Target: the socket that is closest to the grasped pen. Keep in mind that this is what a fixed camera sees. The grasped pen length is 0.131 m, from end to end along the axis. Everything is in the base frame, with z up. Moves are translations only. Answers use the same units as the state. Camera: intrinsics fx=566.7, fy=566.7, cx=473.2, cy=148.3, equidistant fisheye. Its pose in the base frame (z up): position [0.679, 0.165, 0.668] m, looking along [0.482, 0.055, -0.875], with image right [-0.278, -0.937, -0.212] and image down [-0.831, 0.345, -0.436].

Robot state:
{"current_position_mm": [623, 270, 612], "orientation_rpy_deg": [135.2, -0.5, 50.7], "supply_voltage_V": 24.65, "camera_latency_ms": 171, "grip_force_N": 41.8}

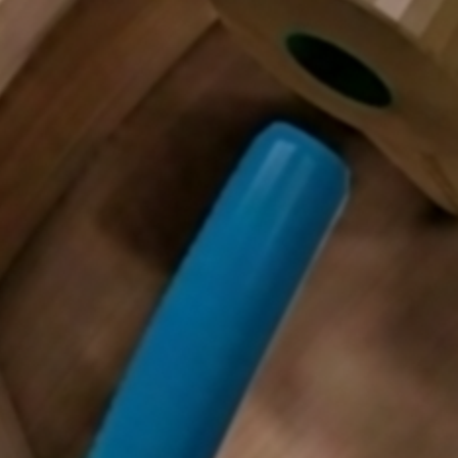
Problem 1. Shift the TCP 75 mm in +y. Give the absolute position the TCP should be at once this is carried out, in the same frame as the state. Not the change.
[623, 345, 612]

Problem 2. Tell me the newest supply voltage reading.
24.65 V

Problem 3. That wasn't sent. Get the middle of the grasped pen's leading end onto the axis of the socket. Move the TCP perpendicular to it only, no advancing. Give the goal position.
[624, 271, 613]
